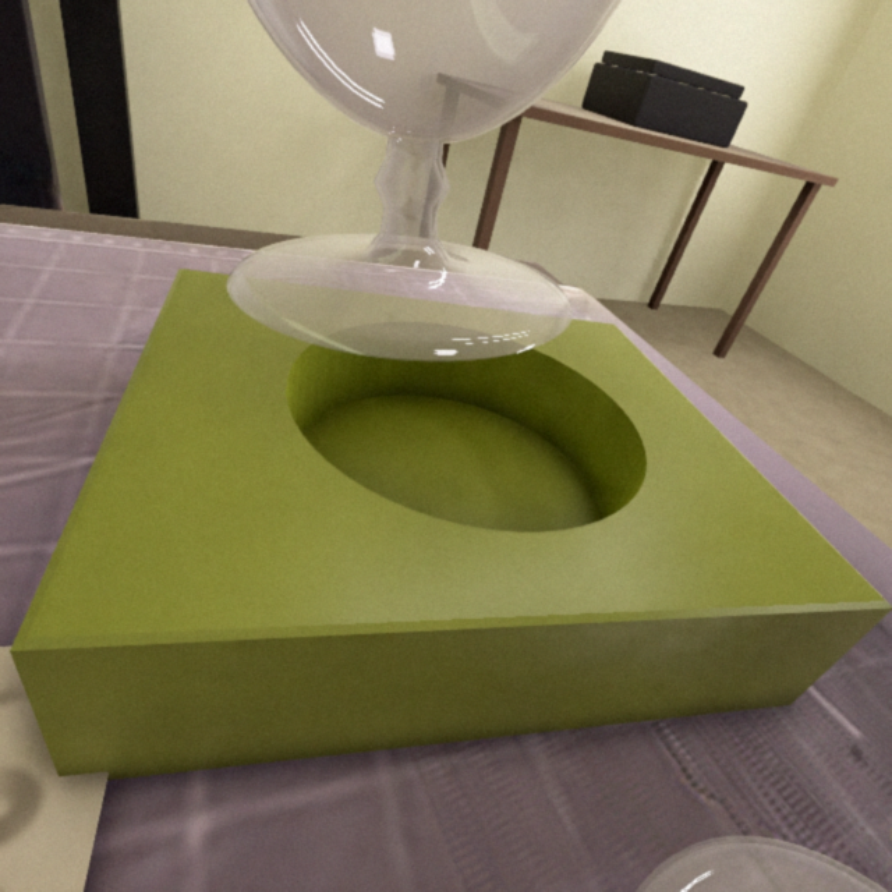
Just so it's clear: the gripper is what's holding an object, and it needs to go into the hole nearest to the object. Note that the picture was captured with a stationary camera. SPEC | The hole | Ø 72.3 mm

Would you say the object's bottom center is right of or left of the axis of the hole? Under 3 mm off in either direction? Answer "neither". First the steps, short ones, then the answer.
Bottom at [405, 289], hole at [471, 402]
Gap along the axis ≈ 15.7 mm
Pushed straight in, it lands at [392, 358]
Its miss has a component of 87.1 px left
Scale that way ≈ 4.79 px/mm
Offset = 87.1 / 4.79 = 18.2 mm
Answer: Left

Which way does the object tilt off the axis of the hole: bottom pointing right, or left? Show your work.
Bottom at [405, 289]
30 mm back along its center line: [416, 116]
If it were straight, that would be at [435, 121]
The difference has a component of 20.4 px left
At about 5.92 px/mm, that's 20.4 / 5.92 = 3.4 mm
Its tail end leans asin(3.4 / 30) = 7° that way, so its bottom points right
Answer: Right

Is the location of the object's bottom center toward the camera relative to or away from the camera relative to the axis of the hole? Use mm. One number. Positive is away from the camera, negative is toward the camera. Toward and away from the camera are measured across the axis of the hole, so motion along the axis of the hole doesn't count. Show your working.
Bottom at [405, 289], hole at [471, 402]
Gap along the axis ≈ 15.7 mm
Pushed straight in, it lands at [392, 358]
Its miss has a component of 24.9 px away from the camera
Scale that way ≈ 2.3 px/mm
Offset = 24.9 / 2.3 = 10.8 mm
Answer: +10.8

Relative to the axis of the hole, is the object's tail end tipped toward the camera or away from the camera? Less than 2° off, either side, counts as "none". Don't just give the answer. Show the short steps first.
If it were straight, the object would be seen about 70° from end-on
It's seen about 71° from end-on
Its tail end leans 71 - 70 = 1° away from the camera, so its bottom points toward the camera
Answer: none
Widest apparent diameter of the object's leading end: 344 px
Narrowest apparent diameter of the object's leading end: 118 px
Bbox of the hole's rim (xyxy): [286, 321, 646, 532]
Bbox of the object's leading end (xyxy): [228, 242, 571, 364]
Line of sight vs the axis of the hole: 60°
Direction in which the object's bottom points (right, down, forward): [-0.10, 0.82, 0.56]
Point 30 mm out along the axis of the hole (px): [513, 256]
